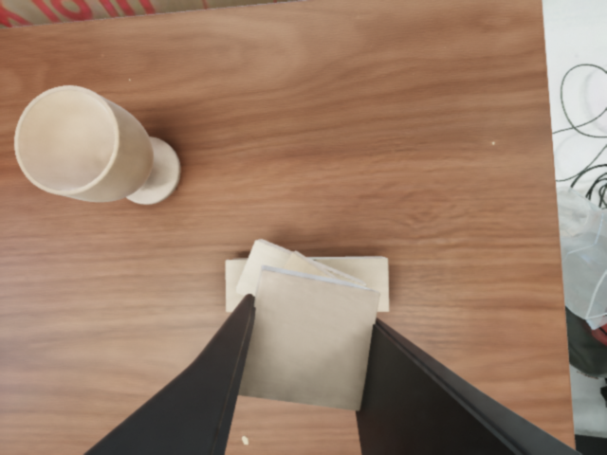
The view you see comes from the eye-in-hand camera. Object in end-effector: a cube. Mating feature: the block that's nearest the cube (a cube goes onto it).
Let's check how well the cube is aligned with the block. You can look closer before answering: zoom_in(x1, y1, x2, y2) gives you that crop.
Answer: zoom_in(210, 220, 390, 400)
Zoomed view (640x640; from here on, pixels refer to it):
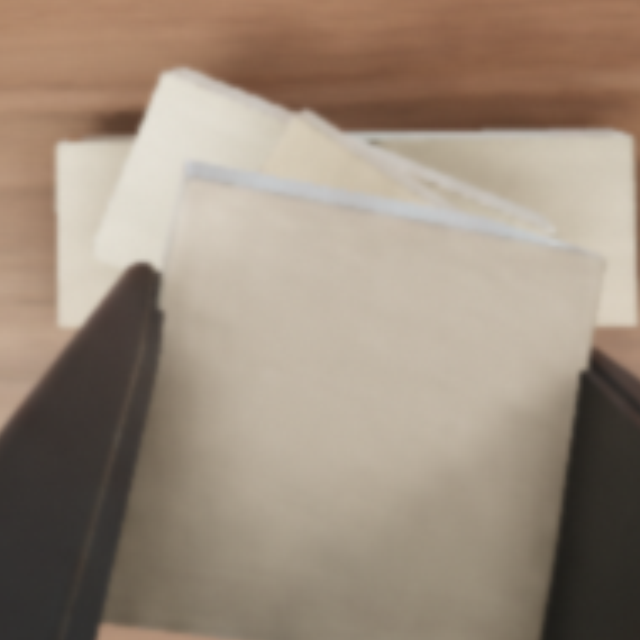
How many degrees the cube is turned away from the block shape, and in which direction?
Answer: 21° counterclockwise
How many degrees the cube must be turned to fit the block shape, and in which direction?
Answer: 21° clockwise
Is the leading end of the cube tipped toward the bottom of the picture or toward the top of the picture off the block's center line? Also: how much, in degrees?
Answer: Down, 3°
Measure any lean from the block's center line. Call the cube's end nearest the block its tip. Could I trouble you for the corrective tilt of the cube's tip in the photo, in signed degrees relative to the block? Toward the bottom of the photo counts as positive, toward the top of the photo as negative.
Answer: -3°
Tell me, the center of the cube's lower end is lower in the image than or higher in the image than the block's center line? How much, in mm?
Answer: Higher, 1 mm
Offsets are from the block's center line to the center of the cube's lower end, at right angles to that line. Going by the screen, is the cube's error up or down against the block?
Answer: The error is up on the screen.
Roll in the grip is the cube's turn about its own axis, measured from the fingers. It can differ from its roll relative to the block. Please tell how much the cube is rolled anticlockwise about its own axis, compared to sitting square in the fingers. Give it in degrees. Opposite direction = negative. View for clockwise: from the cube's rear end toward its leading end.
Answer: -2
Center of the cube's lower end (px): (307, 337)
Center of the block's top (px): (327, 275)
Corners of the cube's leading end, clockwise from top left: (183, 156), (486, 217), (431, 517), (114, 468)
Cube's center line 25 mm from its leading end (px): (354, 420)
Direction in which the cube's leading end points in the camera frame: [-0.16, 0.08, 0.98]
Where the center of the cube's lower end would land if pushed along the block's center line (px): (326, 270)
